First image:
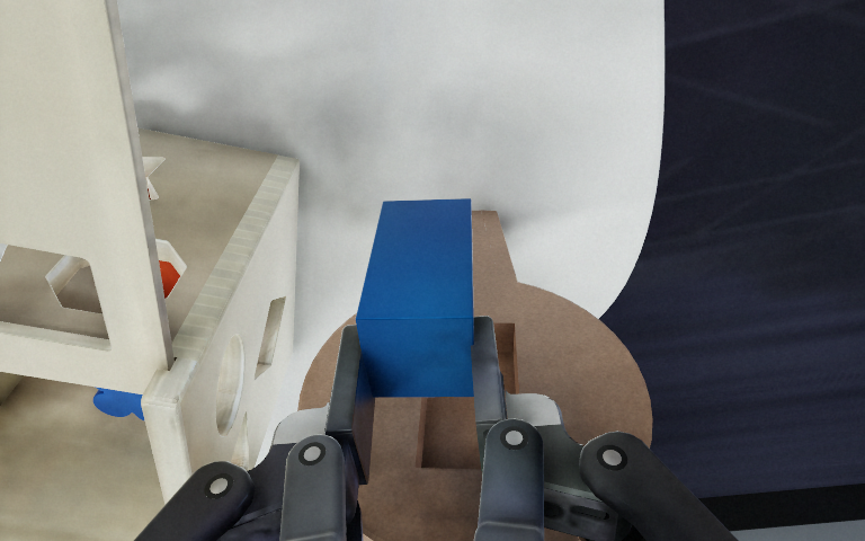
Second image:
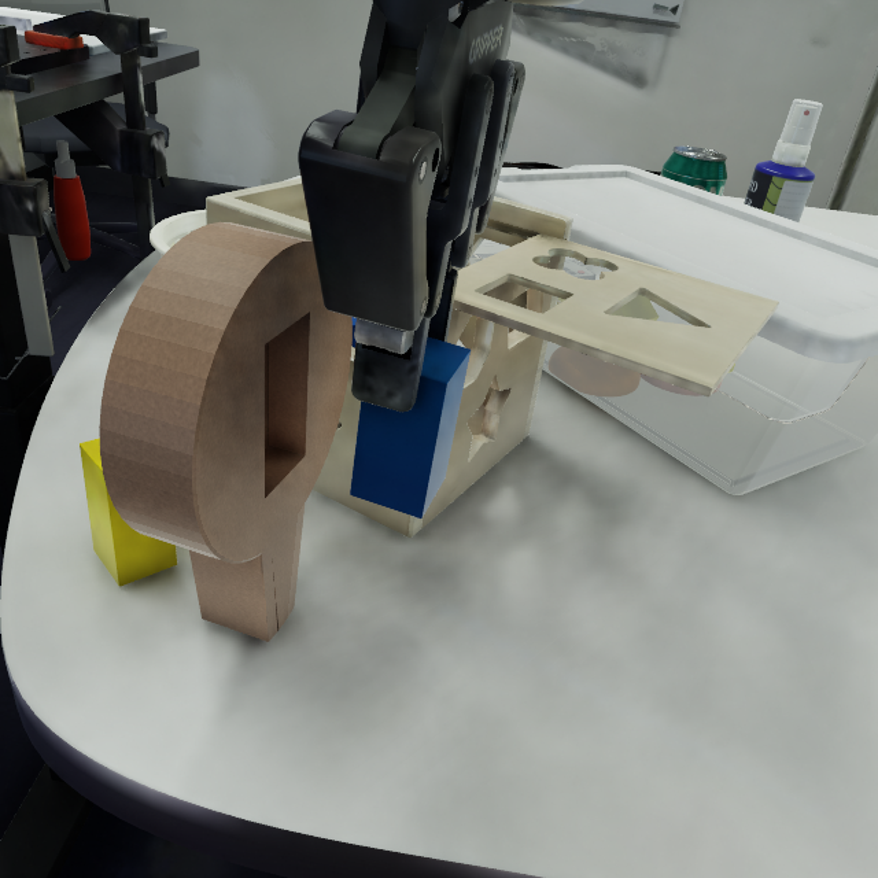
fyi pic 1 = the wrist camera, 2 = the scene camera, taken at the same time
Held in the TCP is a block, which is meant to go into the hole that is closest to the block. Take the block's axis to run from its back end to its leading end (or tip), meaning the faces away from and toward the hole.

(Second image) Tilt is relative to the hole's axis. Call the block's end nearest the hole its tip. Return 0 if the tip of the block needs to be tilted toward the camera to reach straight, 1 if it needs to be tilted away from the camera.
1

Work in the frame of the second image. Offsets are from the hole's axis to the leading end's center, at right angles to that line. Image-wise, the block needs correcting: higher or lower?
Lower

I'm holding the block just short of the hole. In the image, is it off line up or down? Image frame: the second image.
up

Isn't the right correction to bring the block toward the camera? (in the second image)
Yes

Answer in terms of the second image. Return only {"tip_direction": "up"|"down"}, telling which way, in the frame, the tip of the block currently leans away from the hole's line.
{"tip_direction": "up"}

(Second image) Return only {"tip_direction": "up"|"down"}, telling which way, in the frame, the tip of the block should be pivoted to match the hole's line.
{"tip_direction": "down"}

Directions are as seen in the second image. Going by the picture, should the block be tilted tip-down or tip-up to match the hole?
tip-down
